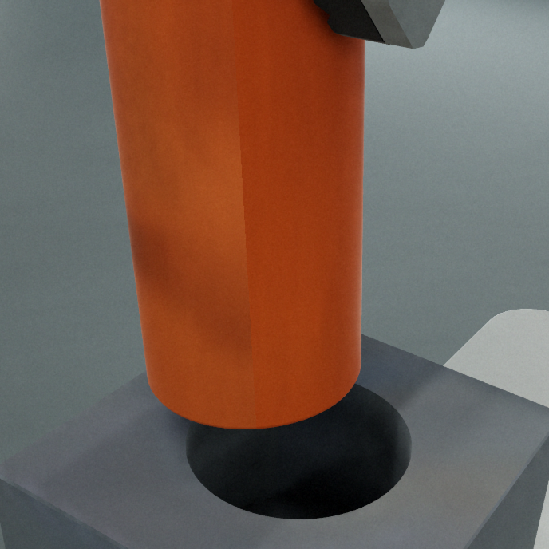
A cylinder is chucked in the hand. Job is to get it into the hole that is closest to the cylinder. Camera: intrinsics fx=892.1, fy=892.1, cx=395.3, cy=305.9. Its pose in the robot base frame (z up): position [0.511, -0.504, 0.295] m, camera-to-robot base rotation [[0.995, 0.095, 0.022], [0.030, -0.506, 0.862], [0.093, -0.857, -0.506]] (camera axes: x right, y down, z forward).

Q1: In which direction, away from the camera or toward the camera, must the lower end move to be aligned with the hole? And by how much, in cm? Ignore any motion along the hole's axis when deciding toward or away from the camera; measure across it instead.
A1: Toward, 0.60 cm
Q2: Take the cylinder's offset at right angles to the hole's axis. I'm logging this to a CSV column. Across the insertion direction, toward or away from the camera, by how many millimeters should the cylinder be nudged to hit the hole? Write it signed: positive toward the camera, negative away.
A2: 6.0
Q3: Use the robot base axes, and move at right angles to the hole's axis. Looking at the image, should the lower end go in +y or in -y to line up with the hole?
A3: -y
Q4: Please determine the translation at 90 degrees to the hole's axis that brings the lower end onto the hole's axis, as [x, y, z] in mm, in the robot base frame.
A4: [10.8, -4.7, 0.0]
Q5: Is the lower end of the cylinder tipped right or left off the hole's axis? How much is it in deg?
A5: Right, 3 degrees
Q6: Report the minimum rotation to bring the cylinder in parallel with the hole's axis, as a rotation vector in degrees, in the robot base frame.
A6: [1, 4, 0]
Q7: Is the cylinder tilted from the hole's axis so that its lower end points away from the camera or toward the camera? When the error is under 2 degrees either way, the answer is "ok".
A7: ok
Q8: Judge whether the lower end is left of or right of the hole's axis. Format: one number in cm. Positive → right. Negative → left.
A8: -1.01
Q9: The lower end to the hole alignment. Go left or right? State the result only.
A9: Right
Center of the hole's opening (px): [300, 439]
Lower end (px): [255, 366]
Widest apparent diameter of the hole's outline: 226 px
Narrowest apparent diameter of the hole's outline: 145 px
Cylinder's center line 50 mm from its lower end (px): [243, 144]
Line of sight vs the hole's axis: 51 degrees
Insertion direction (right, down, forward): [-0.09, 0.86, 0.51]
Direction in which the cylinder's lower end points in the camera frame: [-0.03, 0.87, 0.49]
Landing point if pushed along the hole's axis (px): [255, 421]
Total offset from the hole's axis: 1.18 cm
